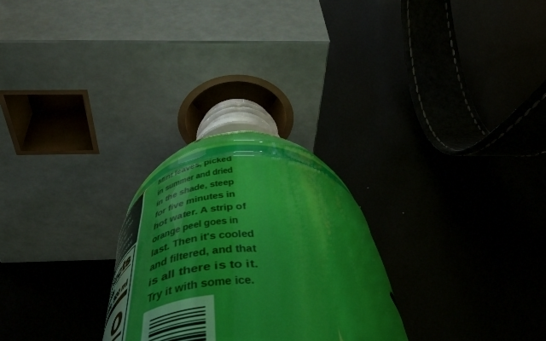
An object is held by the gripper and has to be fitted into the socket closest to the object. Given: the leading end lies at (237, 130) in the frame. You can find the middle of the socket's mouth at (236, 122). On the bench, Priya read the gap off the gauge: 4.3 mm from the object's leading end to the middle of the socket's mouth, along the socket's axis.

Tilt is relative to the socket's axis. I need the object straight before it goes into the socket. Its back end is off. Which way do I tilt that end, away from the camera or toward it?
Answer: Away from the camera.

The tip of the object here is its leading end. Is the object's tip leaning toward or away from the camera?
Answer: It's leaning away from the camera.

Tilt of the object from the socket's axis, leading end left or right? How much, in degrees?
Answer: 0.4° right
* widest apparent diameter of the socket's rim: 101 px
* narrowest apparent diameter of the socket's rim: 77 px
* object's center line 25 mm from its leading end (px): (239, 171)
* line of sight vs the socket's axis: 40.3°
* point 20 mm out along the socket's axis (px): (238, 161)
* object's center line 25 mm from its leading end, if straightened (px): (240, 181)
